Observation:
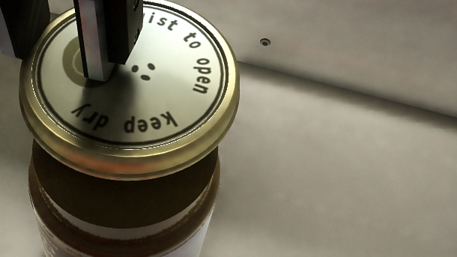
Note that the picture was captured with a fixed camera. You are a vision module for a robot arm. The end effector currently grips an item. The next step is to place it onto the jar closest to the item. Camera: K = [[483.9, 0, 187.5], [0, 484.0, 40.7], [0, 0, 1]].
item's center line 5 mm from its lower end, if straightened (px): (132, 72)
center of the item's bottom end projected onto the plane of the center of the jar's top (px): (130, 121)

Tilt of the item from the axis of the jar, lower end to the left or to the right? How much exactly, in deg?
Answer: right, 0.5°
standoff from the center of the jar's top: 22.8 mm
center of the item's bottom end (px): (132, 82)

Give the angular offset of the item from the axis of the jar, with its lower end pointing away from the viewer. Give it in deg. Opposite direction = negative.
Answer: 0.4

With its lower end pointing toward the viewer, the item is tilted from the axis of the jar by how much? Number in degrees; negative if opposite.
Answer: -0.4

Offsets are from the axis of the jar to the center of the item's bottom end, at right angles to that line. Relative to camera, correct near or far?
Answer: Near
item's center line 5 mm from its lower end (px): (132, 72)
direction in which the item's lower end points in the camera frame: [-0.10, 0.69, 0.71]

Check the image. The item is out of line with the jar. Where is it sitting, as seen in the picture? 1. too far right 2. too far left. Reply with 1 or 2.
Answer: 1

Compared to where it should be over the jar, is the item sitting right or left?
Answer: right
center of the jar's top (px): (127, 138)
